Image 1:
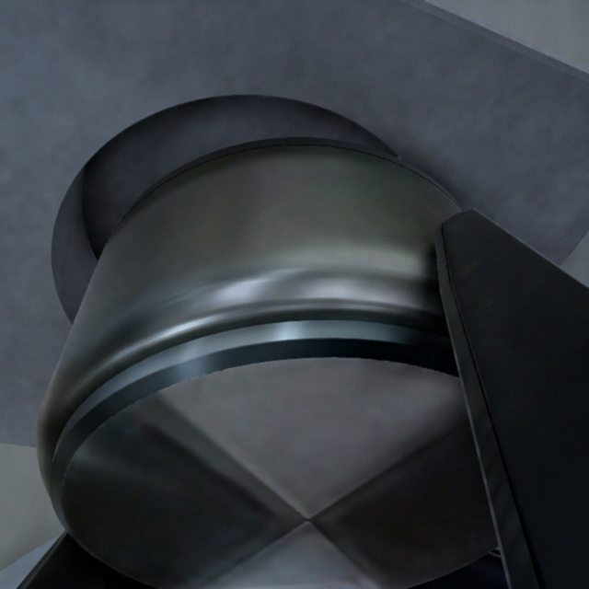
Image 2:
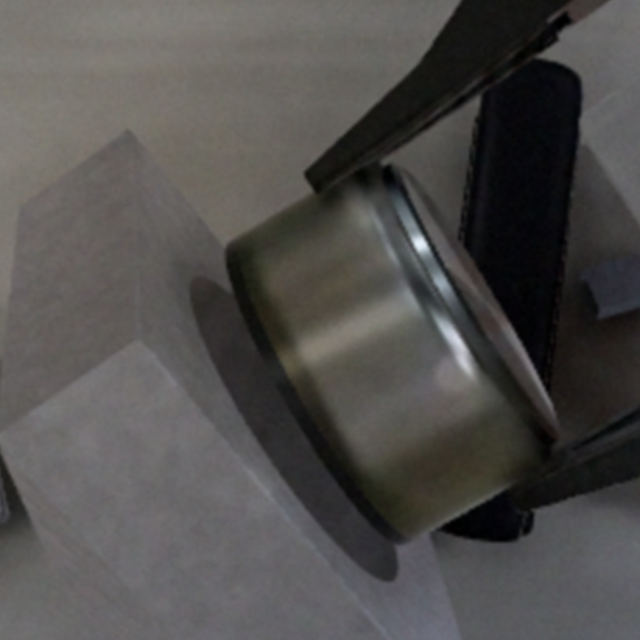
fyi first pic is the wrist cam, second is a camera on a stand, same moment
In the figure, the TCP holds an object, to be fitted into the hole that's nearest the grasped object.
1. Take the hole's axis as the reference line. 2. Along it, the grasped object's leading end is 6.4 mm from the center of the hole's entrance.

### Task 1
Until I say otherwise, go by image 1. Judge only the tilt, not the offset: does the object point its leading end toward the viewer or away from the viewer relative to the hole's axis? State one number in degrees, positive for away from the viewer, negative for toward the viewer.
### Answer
-3
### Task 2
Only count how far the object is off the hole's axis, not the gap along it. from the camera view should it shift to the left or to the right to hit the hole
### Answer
to the left
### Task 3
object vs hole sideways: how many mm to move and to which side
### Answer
7.3 mm, left
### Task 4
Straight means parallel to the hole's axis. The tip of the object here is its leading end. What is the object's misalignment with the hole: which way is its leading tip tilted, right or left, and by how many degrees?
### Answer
Right, 2 degrees
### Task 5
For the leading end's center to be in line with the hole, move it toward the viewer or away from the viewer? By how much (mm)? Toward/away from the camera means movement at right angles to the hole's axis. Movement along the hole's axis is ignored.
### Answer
3.4 mm toward
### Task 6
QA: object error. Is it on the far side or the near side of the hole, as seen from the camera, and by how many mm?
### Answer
Far side, 3.4 mm
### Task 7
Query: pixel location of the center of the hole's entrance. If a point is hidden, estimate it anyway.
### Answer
(251, 287)
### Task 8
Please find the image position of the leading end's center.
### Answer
(293, 318)
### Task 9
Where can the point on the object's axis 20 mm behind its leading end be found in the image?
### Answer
(299, 406)
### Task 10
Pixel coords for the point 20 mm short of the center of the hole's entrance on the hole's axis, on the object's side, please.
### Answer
(254, 361)
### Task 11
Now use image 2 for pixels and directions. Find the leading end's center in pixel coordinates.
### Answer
(318, 390)
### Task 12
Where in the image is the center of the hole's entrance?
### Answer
(295, 425)
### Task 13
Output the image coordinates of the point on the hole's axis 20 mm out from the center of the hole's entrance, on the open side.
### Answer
(378, 370)
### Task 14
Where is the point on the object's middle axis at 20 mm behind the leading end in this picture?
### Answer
(402, 341)
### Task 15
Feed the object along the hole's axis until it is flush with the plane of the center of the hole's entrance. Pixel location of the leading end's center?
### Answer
(292, 407)
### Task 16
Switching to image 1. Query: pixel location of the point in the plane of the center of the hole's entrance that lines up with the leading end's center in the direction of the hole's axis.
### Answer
(290, 297)
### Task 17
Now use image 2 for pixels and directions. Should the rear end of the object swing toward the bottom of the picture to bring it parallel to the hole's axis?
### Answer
No
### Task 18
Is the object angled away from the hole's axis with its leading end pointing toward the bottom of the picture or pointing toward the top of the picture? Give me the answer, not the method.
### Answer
Up
